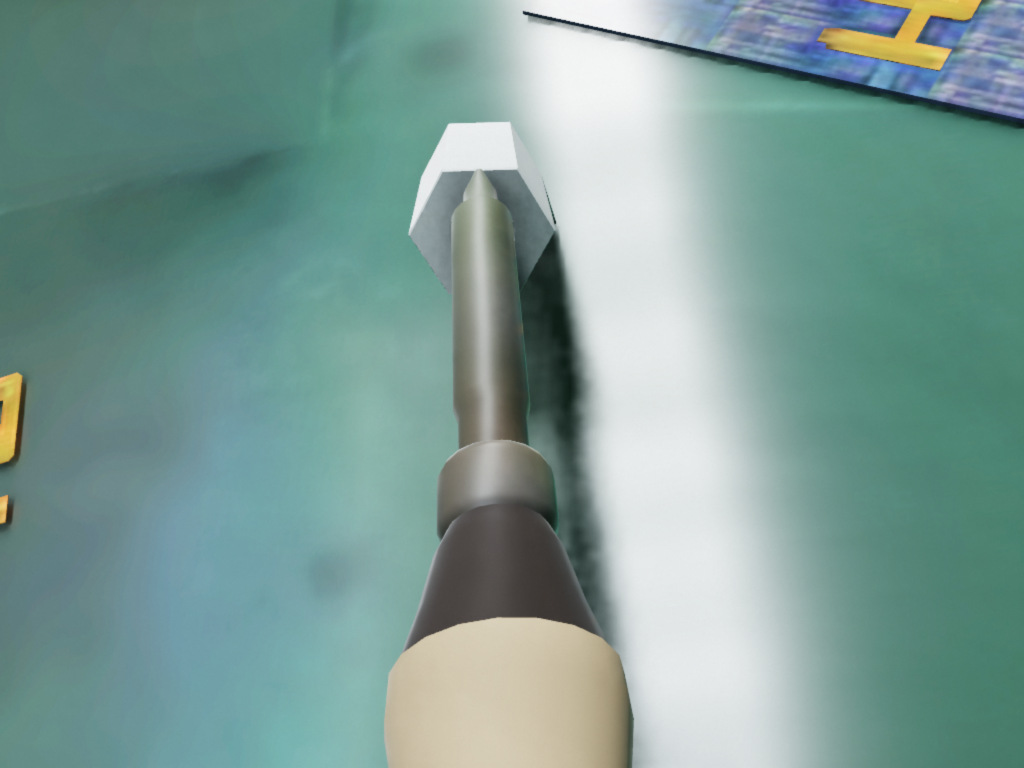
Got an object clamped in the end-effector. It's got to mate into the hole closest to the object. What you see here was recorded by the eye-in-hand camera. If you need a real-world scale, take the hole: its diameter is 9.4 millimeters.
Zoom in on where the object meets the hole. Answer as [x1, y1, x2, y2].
[320, 0, 680, 360]
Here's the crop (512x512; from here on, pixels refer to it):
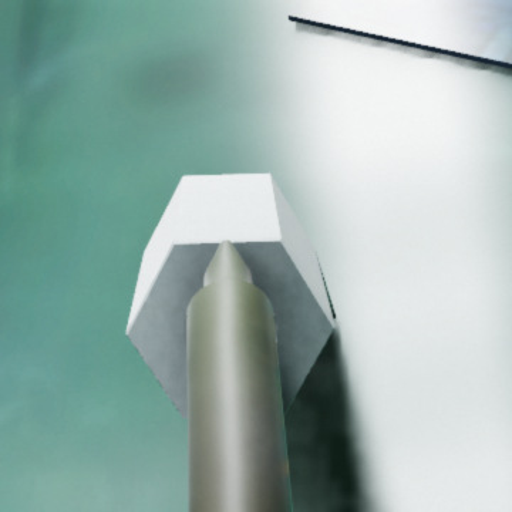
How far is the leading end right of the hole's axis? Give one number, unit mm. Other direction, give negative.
0
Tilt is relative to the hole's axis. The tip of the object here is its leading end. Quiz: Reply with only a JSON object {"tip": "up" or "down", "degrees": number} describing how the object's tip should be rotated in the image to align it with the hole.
{"tip": "down", "degrees": 20}
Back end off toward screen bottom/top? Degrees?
Toward screen bottom, 20°
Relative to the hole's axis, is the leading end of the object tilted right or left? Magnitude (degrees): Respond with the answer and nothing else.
Left, 1°
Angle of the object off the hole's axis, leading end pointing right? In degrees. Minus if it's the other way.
-1
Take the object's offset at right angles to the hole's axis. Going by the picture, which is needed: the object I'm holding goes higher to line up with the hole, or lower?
lower
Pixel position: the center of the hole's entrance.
[230, 331]
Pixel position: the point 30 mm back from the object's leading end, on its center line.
[236, 442]
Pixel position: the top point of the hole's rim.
[230, 284]
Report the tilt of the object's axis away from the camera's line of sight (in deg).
32°
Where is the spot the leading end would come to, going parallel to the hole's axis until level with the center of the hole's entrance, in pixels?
[226, 243]
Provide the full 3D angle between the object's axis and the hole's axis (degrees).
20°
